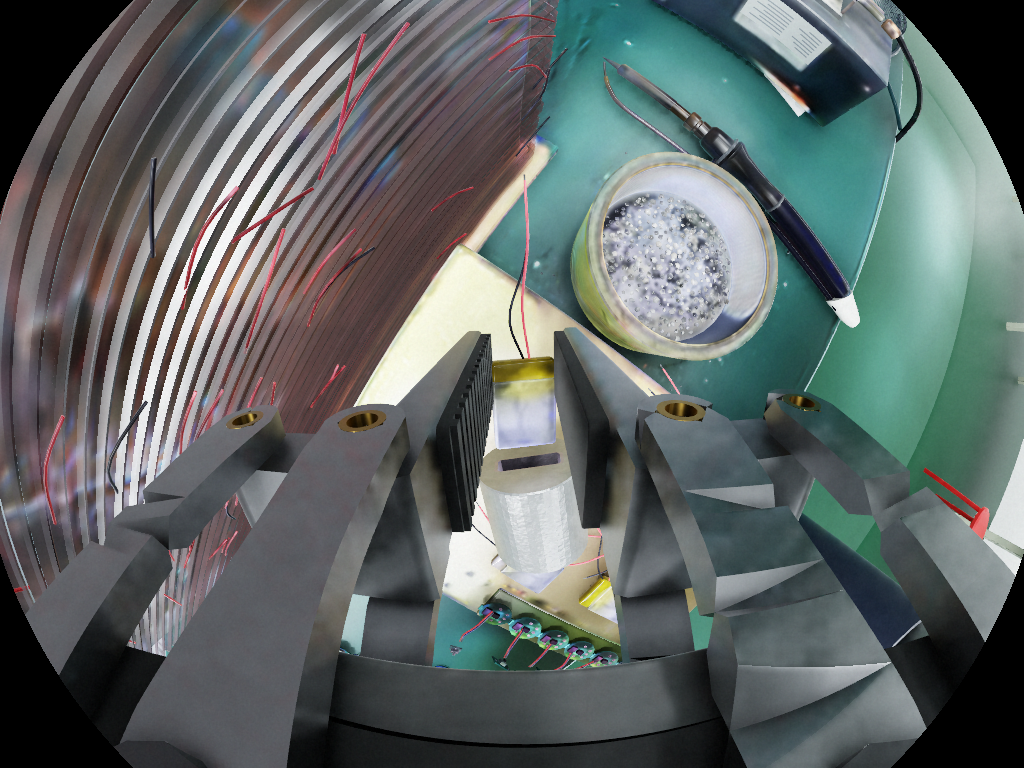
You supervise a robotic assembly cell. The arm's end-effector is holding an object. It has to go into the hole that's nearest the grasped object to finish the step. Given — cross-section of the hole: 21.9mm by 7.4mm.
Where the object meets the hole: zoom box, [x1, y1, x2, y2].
[340, 210, 690, 560]
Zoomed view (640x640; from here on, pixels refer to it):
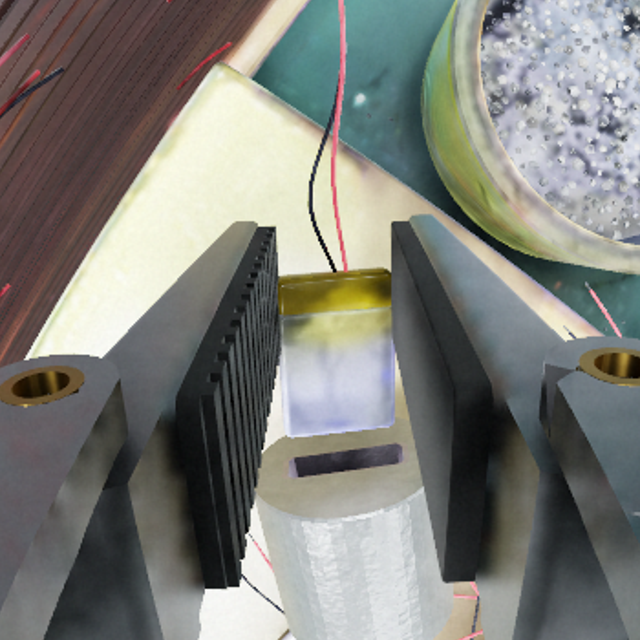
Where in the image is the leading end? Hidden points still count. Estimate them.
(338, 427)
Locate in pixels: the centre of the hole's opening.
(345, 460)
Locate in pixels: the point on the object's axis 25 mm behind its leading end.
(335, 296)
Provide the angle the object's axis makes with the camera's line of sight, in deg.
60.6
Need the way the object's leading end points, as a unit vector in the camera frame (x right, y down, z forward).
[0.04, 0.94, 0.34]
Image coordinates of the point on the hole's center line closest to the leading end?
(339, 423)
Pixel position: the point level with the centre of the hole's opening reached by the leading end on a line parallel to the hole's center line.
(345, 465)
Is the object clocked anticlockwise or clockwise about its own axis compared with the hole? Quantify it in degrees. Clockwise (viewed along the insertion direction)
8.9 deg anticlockwise
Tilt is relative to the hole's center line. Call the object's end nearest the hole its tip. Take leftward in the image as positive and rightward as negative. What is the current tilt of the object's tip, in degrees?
7.0°
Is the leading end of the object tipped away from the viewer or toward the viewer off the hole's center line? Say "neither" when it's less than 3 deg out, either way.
neither
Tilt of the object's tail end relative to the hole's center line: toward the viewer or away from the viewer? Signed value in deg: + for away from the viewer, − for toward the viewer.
-0.8
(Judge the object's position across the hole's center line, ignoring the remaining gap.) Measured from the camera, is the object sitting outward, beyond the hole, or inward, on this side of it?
Inward
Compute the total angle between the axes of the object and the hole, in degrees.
7.1
